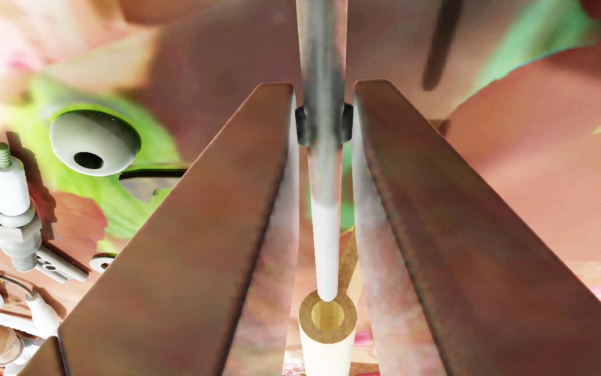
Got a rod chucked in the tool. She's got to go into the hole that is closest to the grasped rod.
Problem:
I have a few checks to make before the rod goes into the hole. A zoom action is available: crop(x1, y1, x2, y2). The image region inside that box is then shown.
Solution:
crop(260, 200, 410, 350)
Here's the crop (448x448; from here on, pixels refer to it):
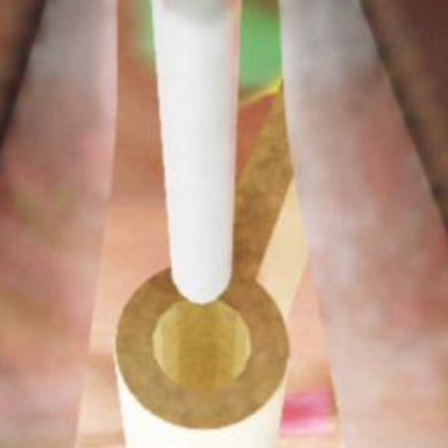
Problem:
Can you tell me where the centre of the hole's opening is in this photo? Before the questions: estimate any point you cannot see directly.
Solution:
[201, 343]
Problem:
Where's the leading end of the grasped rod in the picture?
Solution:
[201, 287]
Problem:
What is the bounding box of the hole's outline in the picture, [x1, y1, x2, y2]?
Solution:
[153, 297, 250, 390]
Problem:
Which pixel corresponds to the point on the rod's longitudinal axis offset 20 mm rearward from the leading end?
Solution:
[199, 197]
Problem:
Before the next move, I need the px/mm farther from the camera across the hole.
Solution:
11.3
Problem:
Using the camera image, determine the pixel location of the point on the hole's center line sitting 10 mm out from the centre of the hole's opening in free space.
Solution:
[202, 300]
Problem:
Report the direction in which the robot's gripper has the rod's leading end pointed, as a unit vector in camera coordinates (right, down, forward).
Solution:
[0.05, 0.49, 0.87]
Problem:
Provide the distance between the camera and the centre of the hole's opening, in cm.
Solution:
13.2 cm
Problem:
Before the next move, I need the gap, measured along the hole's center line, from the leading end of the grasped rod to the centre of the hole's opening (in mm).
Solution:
12.6
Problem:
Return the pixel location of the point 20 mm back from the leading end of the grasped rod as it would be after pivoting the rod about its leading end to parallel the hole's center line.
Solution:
[202, 176]
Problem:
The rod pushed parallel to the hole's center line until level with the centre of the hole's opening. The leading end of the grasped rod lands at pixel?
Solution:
[201, 342]
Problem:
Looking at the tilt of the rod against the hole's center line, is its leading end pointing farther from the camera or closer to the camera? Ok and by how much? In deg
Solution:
4° farther
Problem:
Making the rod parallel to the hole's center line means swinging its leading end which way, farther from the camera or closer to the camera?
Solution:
Closer
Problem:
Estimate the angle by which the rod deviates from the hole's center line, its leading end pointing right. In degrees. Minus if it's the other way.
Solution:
0
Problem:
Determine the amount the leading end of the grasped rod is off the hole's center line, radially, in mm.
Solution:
0.1
